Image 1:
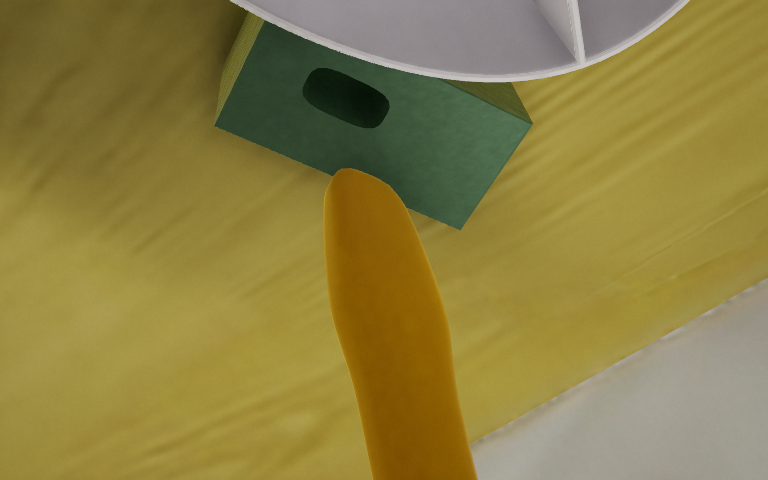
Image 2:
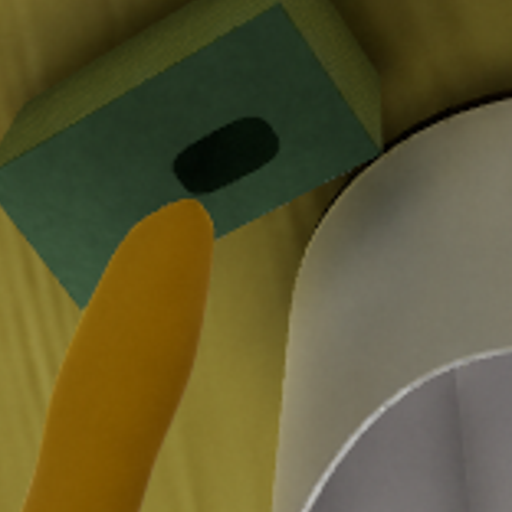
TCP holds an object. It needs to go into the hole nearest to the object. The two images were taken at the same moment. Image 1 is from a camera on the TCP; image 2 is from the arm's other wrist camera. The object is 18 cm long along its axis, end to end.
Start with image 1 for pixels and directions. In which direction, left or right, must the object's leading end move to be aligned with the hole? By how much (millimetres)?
0.6 mm left
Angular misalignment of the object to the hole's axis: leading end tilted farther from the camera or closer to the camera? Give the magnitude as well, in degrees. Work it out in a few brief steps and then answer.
If it were straight, the object would be seen about 30° from end-on
It's seen about 31° from end-on
Its rear end leans 31 - 30 = 1° farther from the camera, so its leading end points closer to the camera
=> 1 degree closer
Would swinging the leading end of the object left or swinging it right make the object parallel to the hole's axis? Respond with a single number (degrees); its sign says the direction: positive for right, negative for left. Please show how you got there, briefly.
Leading end at (360, 180)
50 mm back along its center line: (391, 322)
If it were straight, that would be at (380, 321)
The difference has a component of 10.5 px right
At about 5.64 px/mm, that's 10.5 / 5.64 = 1.9 mm
Its rear end leans asin(1.9 / 50) = 2° that way, so its leading end points left
=> 2
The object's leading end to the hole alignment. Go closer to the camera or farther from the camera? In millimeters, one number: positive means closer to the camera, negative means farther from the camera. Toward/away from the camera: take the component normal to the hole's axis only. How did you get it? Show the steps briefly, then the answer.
Image 1: leading end at (360, 180), hole at (346, 98)
Image 2: leading end at (173, 216), hole at (225, 156)
Let g be the gap along the axis, d the offset away from image 1's camera, and s the offset to the right in image 1
s ≈ 0.6 mm
In image 1 it looks 18.4 mm out along the axis: 0.42 g + 0.91 d = 18.4
In image 2 it looks 12.5 mm out along the axis: 0.44 g - 0.16 d + 0.88 s = 12.5
Solving: g = 29.6 mm, d = 6.6 mm
=> 6.6
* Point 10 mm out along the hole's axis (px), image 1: (348, 116)
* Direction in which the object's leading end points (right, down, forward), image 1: [-0.13, -0.56, 0.82]
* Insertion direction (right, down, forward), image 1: [-0.09, -0.55, 0.83]
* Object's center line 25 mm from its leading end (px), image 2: (149, 292)
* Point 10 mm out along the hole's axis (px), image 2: (220, 178)
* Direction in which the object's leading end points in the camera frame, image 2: [0.20, -0.42, 0.89]
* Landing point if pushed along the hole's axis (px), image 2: (193, 146)
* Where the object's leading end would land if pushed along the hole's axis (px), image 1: (352, 122)
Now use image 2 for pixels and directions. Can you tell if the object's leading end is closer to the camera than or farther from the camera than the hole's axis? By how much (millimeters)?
0.4 mm closer
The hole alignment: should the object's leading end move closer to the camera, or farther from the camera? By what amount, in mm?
0.4 mm farther
